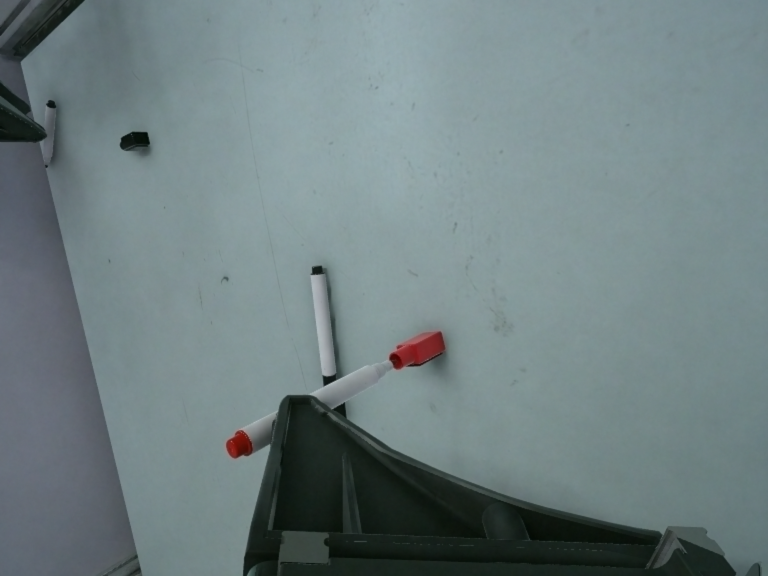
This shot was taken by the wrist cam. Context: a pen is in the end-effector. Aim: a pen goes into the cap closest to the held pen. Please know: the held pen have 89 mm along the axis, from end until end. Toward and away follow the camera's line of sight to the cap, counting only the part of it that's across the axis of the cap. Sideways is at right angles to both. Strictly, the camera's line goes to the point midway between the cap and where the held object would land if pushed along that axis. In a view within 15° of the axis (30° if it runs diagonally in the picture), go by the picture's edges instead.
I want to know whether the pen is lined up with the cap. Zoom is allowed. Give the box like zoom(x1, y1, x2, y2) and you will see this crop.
zoom(350, 310, 460, 420)
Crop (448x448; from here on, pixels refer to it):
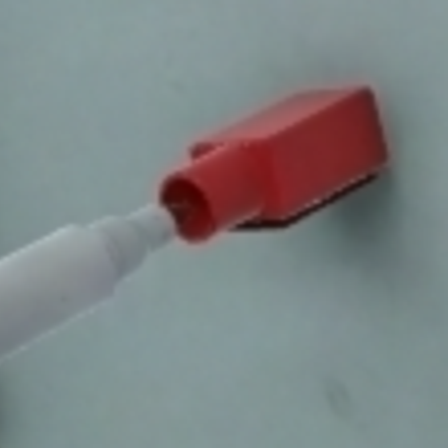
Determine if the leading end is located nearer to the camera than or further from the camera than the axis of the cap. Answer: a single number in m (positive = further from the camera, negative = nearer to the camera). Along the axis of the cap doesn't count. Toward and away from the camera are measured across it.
-0.0098
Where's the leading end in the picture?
(188, 209)
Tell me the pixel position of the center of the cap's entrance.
(187, 207)
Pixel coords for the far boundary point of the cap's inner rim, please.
(167, 218)
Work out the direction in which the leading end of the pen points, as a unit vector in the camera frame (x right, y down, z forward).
[0.63, -0.22, 0.75]
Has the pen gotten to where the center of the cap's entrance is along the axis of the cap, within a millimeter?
no
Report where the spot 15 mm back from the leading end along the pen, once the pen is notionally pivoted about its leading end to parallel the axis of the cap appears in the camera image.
(102, 254)
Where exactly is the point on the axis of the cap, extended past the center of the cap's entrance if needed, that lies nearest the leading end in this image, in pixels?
(134, 235)
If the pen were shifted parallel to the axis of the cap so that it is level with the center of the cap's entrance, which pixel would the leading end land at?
(240, 182)
